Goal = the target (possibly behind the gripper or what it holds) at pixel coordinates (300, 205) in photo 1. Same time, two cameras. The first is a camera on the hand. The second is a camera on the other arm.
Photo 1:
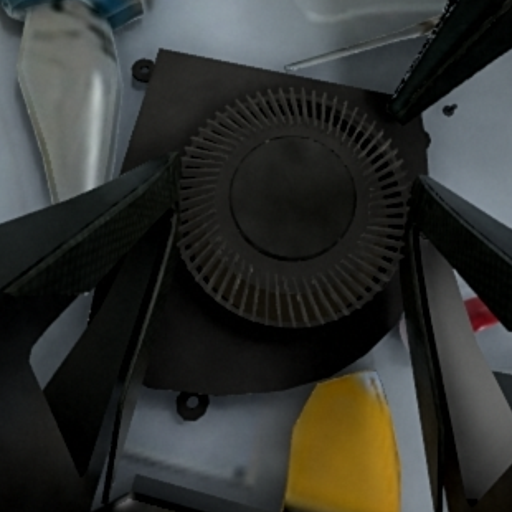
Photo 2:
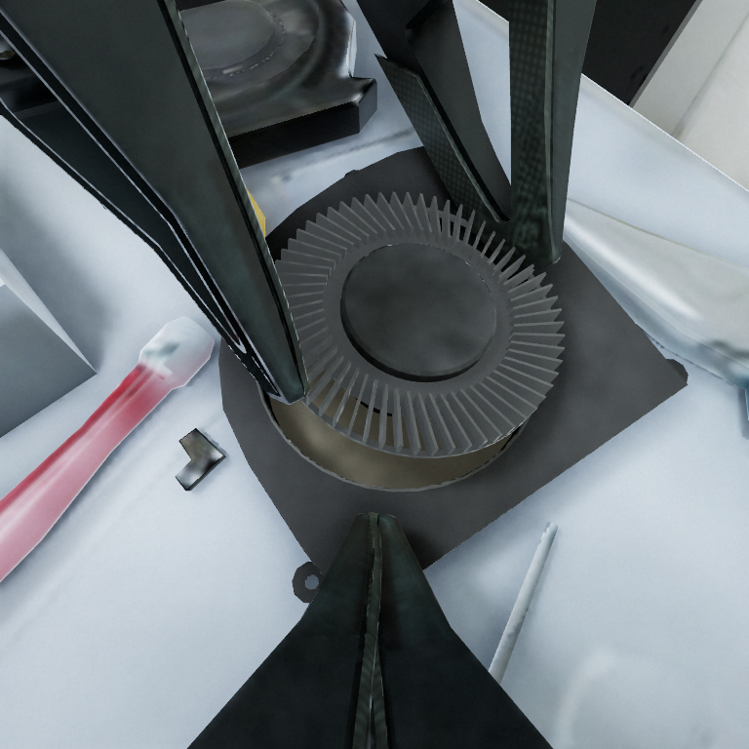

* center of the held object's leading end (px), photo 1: (292, 199)
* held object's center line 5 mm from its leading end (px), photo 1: (293, 194)
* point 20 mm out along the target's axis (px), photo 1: (321, 188)
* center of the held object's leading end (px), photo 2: (415, 317)
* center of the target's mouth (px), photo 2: (398, 347)
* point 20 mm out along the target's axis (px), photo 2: (402, 299)
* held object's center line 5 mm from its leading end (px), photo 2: (420, 304)
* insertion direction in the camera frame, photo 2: [0.00, 0.39, 0.92]
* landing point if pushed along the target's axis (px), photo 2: (412, 336)
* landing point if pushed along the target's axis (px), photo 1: (285, 205)
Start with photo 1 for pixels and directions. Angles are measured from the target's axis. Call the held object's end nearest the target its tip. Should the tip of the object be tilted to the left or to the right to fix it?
The tip should be tilted to the left.
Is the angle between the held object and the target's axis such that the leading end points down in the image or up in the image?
down
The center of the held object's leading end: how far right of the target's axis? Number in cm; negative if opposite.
-0.4
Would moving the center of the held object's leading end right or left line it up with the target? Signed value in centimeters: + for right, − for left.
0.4
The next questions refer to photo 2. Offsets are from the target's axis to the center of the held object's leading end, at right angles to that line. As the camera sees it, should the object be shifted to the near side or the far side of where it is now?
the near side
